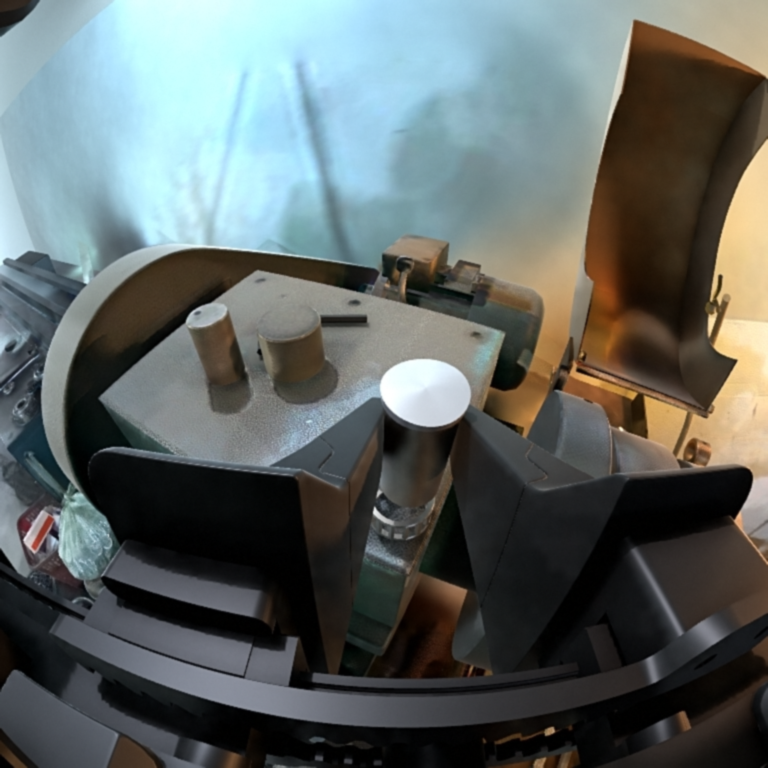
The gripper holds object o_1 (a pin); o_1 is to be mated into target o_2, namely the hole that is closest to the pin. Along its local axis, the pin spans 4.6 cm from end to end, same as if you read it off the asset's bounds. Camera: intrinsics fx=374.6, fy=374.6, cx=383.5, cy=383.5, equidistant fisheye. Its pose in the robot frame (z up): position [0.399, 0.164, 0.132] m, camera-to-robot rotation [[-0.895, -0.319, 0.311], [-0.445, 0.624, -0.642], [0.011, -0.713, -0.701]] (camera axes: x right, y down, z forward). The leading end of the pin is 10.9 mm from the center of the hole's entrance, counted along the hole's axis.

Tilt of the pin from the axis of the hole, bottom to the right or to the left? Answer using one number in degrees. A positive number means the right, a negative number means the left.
-1
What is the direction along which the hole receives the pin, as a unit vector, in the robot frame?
[0.00, 0.00, -1.00]
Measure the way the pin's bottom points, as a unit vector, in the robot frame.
[0.03, -0.03, -1.00]
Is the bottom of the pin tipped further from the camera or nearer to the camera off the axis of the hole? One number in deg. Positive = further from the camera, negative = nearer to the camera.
2
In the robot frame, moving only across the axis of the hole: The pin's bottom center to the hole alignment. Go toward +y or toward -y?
+y
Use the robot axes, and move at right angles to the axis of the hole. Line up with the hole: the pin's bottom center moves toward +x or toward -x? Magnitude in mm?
2.4 mm +x
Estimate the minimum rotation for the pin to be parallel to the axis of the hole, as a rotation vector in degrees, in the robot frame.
[2, 2, 0]
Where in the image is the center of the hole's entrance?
[400, 495]
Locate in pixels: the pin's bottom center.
[409, 481]
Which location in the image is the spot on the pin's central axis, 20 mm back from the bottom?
[415, 448]
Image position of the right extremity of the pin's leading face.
[439, 484]
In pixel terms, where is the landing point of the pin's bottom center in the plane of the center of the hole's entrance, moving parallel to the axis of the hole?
[407, 496]
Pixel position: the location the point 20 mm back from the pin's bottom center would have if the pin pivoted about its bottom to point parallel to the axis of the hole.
[414, 446]
